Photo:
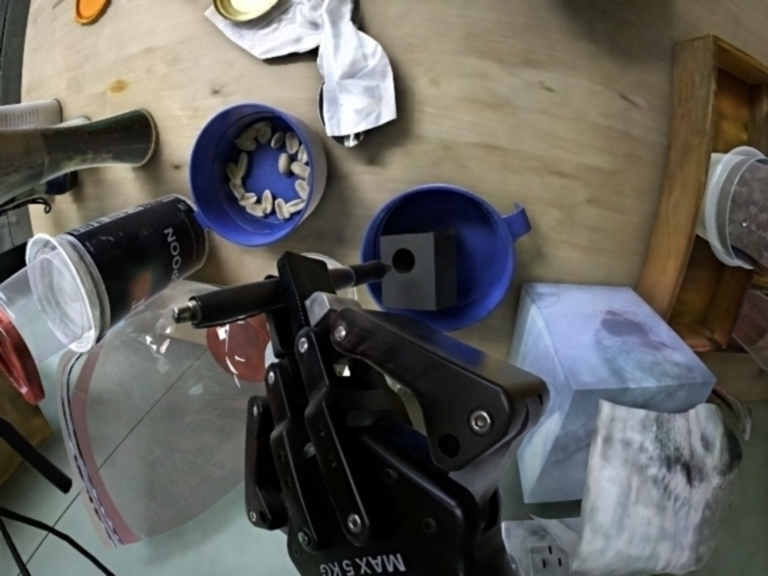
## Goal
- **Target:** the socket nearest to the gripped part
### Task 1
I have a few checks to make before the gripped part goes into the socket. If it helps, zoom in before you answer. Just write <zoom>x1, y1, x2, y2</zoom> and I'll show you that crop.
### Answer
<zoom>350, 210, 460, 320</zoom>
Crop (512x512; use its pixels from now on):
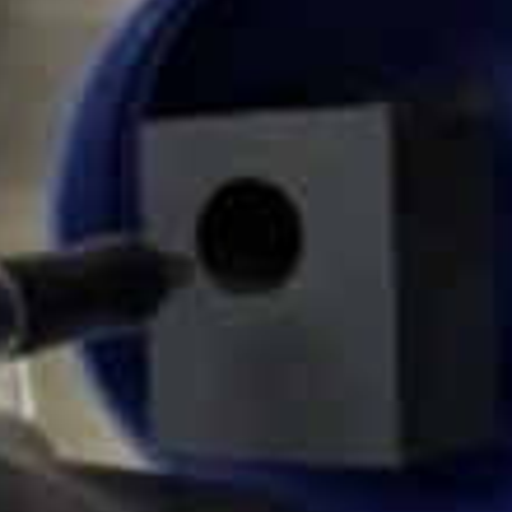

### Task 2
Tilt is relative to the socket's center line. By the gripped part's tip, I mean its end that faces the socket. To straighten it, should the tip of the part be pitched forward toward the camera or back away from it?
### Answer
The tip should be pitched forward toward the camera.

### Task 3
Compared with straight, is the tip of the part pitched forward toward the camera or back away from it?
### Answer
The tip is pitched back away from the camera.

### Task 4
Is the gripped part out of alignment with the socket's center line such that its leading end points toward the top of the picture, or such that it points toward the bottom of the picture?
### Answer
Up

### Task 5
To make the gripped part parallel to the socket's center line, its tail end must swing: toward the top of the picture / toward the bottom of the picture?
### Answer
Up

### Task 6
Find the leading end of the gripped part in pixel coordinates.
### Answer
(186, 269)

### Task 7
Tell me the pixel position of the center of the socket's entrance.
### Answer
(247, 238)

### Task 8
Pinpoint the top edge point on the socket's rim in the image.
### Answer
(243, 177)

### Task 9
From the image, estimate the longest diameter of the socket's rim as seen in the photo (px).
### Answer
122 px

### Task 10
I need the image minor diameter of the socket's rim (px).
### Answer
106 px

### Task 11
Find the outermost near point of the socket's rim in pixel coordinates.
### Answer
(301, 234)

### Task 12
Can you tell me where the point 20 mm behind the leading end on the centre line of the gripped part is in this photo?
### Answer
(106, 286)

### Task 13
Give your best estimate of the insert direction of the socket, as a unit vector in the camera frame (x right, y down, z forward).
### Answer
[0.54, -0.09, 0.84]

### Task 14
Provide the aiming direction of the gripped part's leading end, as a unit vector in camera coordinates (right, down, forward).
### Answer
[0.49, -0.15, 0.86]

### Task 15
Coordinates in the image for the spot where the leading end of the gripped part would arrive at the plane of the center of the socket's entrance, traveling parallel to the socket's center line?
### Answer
(254, 264)
